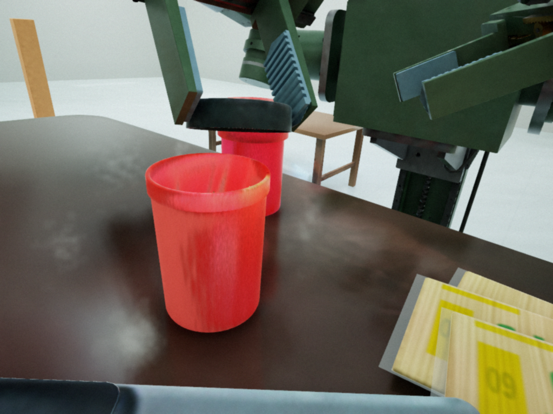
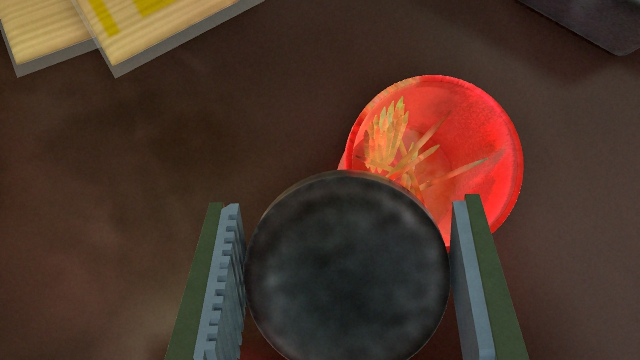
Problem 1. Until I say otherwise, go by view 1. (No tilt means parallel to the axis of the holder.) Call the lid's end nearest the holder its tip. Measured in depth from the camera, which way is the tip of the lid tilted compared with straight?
Toward the camera

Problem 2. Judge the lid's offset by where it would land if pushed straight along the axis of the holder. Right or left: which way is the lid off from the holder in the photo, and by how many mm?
Right, 13.6 mm

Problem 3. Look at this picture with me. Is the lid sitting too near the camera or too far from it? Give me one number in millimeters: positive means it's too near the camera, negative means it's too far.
-36.4 mm

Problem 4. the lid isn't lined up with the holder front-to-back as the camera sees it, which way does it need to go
forward, toward the camera

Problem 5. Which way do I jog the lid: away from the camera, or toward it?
toward
